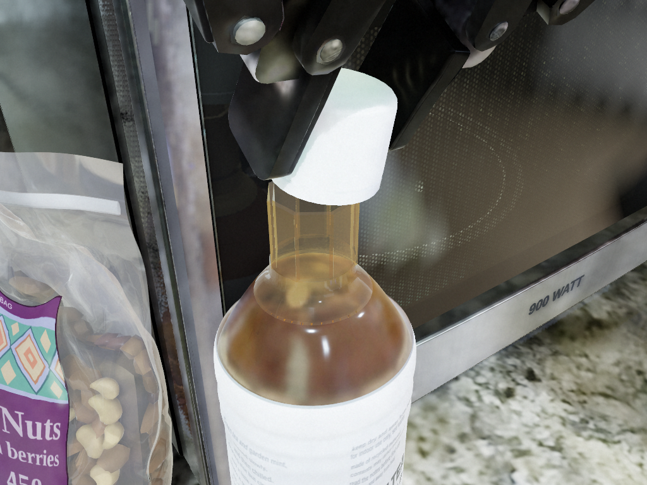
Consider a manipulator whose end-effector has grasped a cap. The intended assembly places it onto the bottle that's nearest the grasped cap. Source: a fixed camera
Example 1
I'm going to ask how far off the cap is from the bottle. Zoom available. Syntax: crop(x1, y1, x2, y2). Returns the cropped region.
crop(240, 50, 420, 230)
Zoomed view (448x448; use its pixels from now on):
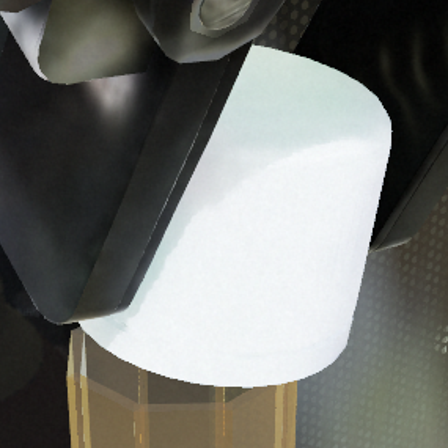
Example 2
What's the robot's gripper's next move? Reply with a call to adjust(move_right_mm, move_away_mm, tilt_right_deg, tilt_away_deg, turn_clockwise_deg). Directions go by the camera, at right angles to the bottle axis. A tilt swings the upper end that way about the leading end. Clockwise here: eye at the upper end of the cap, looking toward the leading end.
adjust(-3.1, -1.8, -8, 1, 0)
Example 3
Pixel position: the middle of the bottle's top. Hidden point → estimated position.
(181, 351)
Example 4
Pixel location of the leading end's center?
(209, 310)
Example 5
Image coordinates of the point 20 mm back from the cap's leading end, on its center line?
(236, 133)
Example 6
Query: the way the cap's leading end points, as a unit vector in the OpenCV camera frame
[-0.13, 0.81, 0.57]
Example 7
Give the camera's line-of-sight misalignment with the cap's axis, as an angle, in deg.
62°
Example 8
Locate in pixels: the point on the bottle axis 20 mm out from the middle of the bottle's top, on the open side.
(178, 175)
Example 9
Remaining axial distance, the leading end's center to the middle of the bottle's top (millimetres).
4 mm
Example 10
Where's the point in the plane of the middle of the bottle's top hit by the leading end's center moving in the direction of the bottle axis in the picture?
(209, 342)
